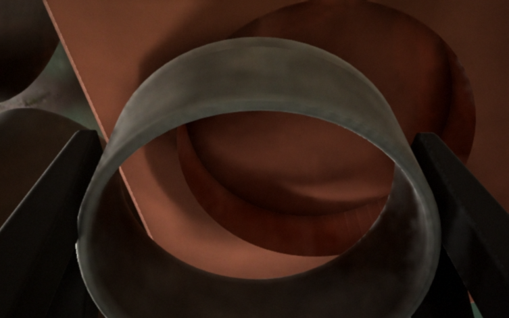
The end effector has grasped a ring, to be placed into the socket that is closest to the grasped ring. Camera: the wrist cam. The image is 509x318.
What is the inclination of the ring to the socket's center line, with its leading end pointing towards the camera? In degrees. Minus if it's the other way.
-1
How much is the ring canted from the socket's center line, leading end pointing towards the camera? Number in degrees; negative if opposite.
-1
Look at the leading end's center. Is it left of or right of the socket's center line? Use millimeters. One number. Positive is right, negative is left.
-15
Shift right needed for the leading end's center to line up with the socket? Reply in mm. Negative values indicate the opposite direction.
15
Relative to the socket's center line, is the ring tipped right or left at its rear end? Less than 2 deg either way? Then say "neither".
neither
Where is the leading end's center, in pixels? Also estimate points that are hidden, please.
(256, 176)
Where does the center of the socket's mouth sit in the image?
(324, 145)
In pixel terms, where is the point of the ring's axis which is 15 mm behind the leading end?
(257, 222)
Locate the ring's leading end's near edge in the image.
(233, 36)
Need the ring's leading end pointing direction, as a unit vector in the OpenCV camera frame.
[0.00, -0.52, 0.85]
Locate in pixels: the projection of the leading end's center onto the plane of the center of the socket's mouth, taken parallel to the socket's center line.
(255, 152)
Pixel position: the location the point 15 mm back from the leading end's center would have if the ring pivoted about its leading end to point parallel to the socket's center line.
(258, 224)
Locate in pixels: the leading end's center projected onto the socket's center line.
(330, 169)
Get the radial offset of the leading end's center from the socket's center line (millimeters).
15
